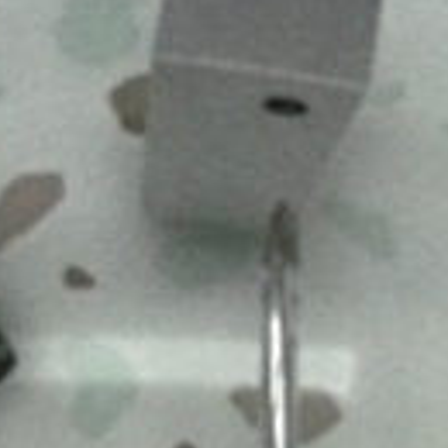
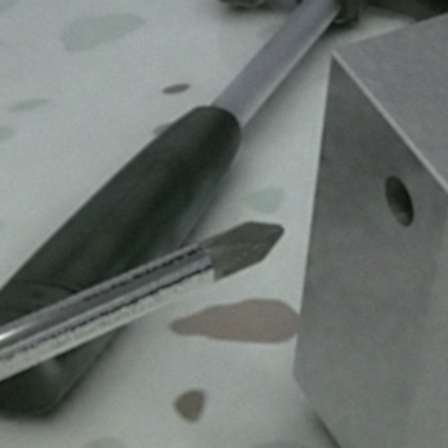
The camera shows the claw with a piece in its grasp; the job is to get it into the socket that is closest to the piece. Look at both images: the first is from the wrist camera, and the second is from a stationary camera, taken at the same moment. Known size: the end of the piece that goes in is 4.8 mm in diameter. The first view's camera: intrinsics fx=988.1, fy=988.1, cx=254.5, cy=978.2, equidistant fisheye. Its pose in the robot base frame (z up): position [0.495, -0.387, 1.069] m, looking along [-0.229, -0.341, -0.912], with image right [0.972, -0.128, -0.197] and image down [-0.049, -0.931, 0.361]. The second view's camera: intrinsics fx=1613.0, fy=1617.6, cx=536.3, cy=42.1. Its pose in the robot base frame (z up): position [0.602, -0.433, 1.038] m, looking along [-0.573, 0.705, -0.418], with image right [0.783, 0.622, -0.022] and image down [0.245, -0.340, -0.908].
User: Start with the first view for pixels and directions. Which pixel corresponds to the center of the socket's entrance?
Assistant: (285, 106)
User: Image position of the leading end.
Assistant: (282, 200)
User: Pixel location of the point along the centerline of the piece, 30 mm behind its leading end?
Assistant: (278, 411)
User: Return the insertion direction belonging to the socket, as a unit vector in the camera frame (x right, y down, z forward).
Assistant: [0.12, -0.91, -0.39]
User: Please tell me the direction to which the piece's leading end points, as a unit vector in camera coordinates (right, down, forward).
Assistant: [0.02, -0.93, -0.37]
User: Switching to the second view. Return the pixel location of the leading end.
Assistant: (281, 229)
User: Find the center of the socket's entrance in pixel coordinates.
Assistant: (399, 201)
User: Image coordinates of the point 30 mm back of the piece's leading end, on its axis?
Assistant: (36, 337)
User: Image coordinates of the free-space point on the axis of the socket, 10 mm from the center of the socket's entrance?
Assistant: (326, 228)
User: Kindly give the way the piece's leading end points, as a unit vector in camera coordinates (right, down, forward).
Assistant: [0.73, -0.29, 0.61]
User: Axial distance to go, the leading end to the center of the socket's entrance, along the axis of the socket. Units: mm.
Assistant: 17 mm
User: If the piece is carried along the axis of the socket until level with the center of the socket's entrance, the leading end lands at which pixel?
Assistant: (407, 182)
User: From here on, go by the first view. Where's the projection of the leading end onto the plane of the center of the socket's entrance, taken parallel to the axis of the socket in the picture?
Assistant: (298, 95)
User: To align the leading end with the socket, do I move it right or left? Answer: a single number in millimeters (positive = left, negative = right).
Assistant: 1
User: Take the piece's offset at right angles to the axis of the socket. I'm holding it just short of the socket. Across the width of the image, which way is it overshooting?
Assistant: To the right.
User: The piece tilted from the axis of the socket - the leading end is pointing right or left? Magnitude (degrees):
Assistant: Left, 6°
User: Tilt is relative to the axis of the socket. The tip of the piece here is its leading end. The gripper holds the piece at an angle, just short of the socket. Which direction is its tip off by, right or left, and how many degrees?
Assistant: Left, 6 degrees
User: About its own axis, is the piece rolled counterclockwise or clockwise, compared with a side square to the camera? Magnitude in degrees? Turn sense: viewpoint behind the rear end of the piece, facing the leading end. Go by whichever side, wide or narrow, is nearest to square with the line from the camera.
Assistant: Hard to tell from this view: probably between 22° clockwise and 21° counterclockwise. I'd look again from closer, or from another side.
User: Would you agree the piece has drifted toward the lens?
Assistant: Yes
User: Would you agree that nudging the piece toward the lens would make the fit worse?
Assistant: Yes
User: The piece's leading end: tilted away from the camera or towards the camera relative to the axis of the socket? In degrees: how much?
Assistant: Away, 2°
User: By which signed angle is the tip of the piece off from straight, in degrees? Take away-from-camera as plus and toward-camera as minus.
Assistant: +2°
